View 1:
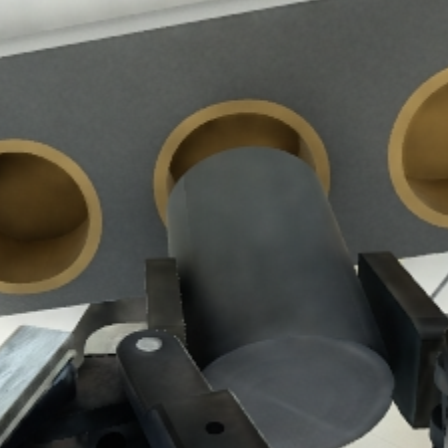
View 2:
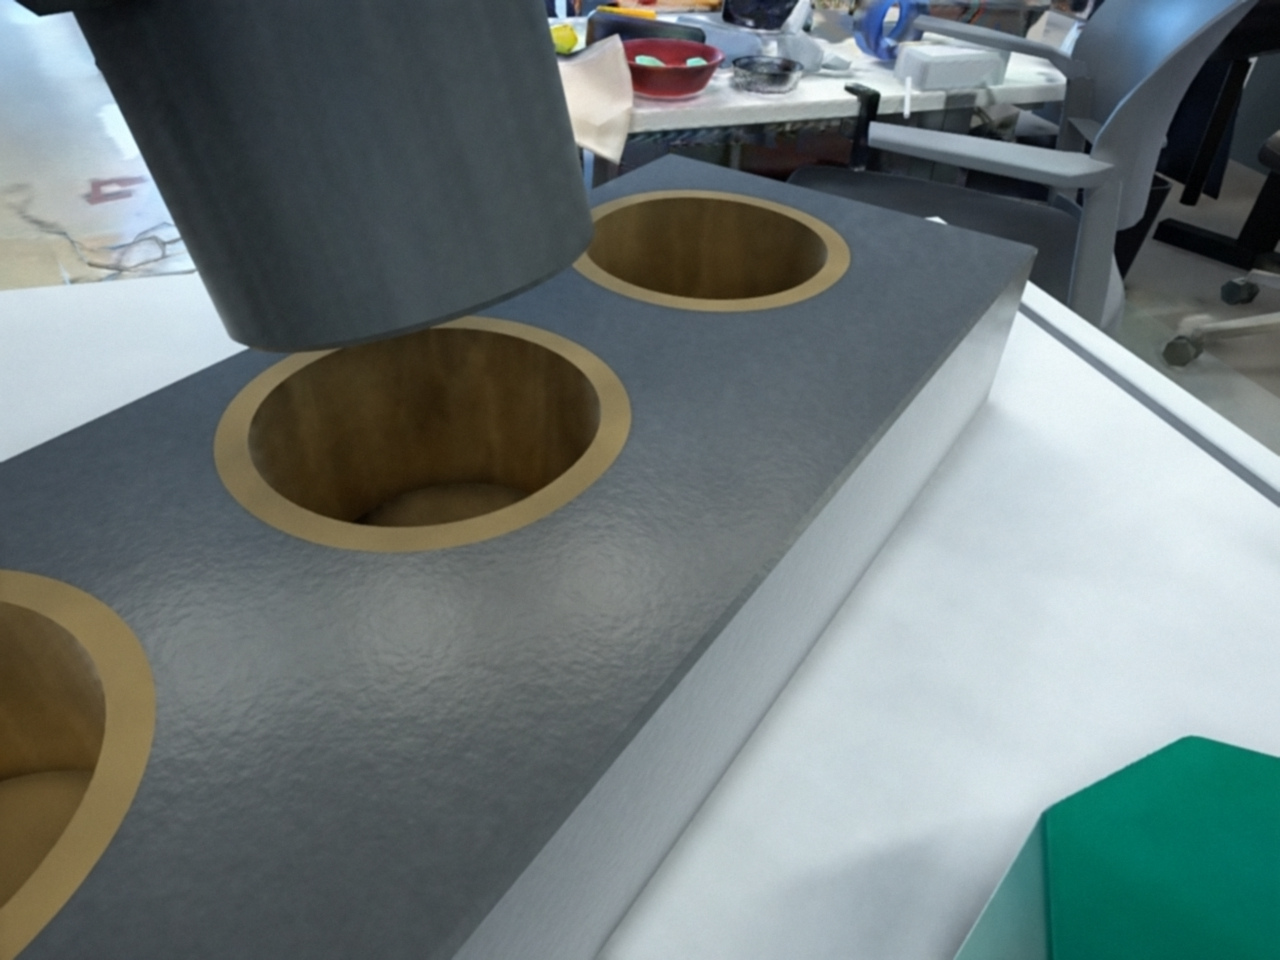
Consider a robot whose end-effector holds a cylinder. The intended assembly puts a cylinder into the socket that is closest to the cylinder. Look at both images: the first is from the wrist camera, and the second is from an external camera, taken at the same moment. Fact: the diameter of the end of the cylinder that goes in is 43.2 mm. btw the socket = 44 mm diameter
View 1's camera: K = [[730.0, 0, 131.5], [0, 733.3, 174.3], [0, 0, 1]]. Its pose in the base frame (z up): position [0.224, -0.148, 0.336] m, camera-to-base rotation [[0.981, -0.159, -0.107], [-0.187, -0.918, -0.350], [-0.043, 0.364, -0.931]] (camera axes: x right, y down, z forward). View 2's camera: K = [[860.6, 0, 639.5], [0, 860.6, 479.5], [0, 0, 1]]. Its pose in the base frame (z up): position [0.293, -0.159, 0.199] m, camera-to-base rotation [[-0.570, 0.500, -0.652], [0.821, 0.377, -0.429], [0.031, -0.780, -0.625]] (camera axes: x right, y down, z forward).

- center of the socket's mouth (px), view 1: x=241, y=185
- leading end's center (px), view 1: x=244, y=209
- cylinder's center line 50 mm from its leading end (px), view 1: x=277, y=358
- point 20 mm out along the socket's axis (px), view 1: x=248, y=213
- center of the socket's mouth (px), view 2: x=428, y=411
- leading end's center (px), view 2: x=418, y=280
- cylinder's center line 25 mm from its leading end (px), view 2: x=337, y=44
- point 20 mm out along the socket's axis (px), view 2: x=407, y=267
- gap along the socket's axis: 18 mm
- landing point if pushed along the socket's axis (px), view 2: x=436, y=410
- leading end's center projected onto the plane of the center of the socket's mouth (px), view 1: x=238, y=183

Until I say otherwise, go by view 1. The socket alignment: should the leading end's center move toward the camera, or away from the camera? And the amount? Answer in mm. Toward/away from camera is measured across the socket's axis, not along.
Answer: away, 1 mm

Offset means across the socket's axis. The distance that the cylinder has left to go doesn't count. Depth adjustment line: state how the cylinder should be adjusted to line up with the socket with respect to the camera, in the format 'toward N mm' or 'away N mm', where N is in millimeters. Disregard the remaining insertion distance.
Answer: away 1 mm

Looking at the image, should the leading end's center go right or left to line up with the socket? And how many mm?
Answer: right, 1 mm

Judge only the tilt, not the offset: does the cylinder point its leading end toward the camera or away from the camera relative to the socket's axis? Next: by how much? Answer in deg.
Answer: toward, 16.3°

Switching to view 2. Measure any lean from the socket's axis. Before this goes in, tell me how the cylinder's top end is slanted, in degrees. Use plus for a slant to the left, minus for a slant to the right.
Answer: +10.8°
